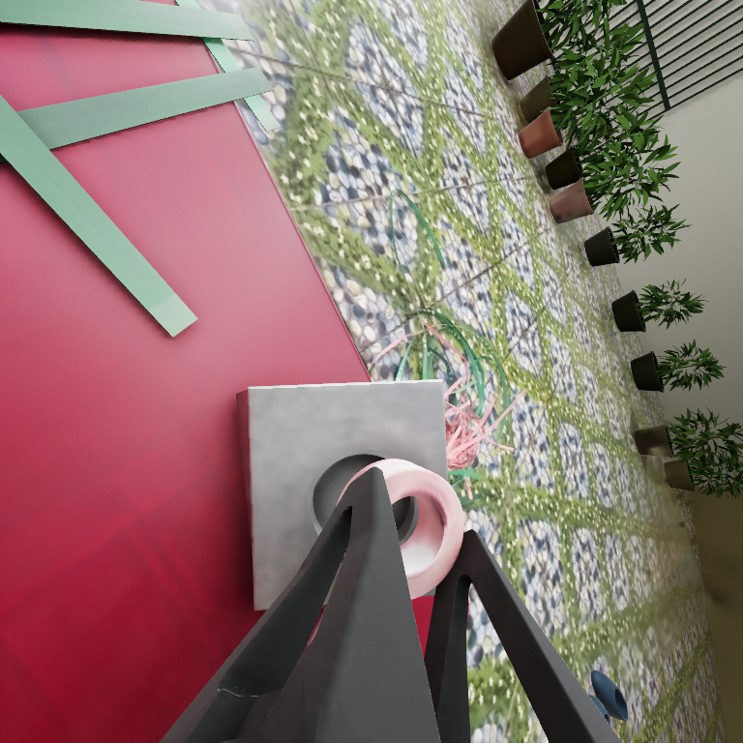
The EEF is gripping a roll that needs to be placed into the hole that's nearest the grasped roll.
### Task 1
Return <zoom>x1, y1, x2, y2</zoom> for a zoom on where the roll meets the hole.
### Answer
<zoom>290, 410, 550, 670</zoom>
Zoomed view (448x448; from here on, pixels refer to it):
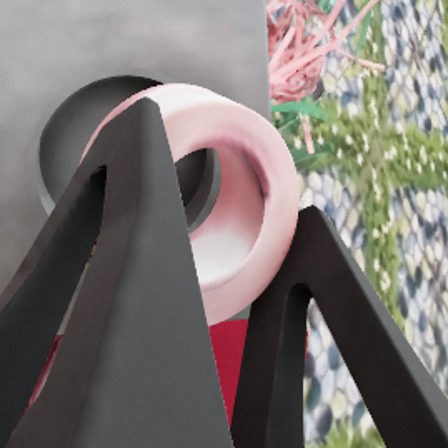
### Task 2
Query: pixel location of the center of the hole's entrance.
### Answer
(125, 165)
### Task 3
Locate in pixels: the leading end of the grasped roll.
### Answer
(169, 182)
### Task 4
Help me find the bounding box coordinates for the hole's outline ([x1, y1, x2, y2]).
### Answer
[35, 75, 213, 256]
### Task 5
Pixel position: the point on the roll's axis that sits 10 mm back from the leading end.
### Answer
(188, 199)
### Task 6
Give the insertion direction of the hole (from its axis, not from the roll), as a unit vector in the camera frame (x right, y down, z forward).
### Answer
[-0.07, 0.03, 1.00]
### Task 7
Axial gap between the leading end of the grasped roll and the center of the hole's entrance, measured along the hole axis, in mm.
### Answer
20.8 mm
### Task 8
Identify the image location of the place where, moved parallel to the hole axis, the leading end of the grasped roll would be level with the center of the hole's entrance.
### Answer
(159, 153)
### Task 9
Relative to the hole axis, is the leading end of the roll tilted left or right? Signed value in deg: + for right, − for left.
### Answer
-16.5
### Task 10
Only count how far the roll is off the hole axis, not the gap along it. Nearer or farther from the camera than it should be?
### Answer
nearer
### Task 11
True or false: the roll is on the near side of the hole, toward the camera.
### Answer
True
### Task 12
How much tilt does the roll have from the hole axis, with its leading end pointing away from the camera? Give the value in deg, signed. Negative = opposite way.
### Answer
-4.2
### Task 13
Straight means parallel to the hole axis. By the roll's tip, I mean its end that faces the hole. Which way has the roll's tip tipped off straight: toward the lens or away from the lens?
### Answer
Toward the lens, by 4.2°.
